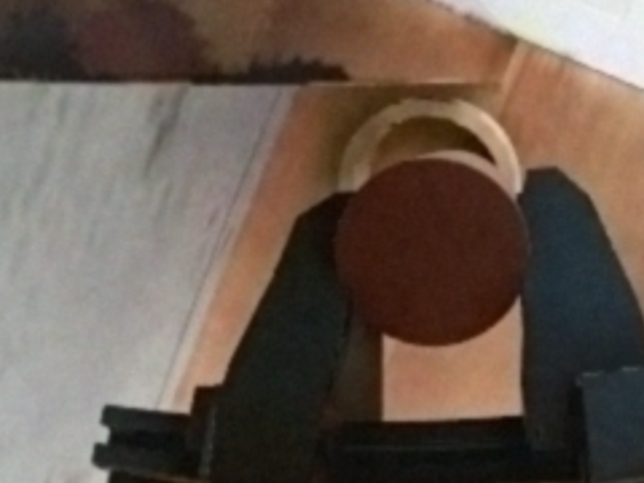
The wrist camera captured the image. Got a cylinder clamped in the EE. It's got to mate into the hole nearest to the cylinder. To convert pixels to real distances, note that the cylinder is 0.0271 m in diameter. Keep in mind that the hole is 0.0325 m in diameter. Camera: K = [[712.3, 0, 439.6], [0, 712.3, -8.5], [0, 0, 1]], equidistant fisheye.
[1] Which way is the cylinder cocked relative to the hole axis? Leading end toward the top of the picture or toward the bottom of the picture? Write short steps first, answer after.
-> Leading end at x=451, y=214
50 mm back along its center line: x=431, y=253
If it were straight, that would be at x=410, y=286
The difference has a component of 32.8 px toward the top of the picture
At about 6.76 px/mm, that's 32.8 / 6.76 = 4.9 mm
Its tail end leans asin(4.9 / 50) = 6° that way, so its leading end points toward the bottom of the picture
So: down
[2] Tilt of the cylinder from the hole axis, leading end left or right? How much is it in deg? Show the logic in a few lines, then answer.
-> Leading end at x=451, y=214
50 mm back along its center line: x=431, y=253
If it were straight, that would be at x=410, y=286
The difference has a component of 20.7 px right
At about 7.15 px/mm, that's 20.7 / 7.15 = 2.9 mm
Its tail end leans asin(2.9 / 50) = 3° that way, so its leading end points left
So: left, 3 degrees
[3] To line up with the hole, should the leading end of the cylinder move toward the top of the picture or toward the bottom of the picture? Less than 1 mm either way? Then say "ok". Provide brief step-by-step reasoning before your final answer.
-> Leading end at x=451, y=214, hole at x=425, y=189
Gap along the axis ≈ 9.6 mm
Pushed straight in, it lands at x=456, y=205
Its miss has a component of 15.3 px toward the bottom of the picture
Scale that way ≈ 4.4 px/mm
Offset = 15.3 / 4.4 = 3.5 mm
So: up
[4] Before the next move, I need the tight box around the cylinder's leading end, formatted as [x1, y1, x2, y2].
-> [386, 150, 517, 278]
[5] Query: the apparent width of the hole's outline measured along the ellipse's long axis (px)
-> 148 px
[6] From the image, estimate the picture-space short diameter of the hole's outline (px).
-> 142 px
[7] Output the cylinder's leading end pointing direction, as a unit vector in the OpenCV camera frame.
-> [0.07, 0.20, 0.98]
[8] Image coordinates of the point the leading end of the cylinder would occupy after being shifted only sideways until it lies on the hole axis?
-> x=418, y=197
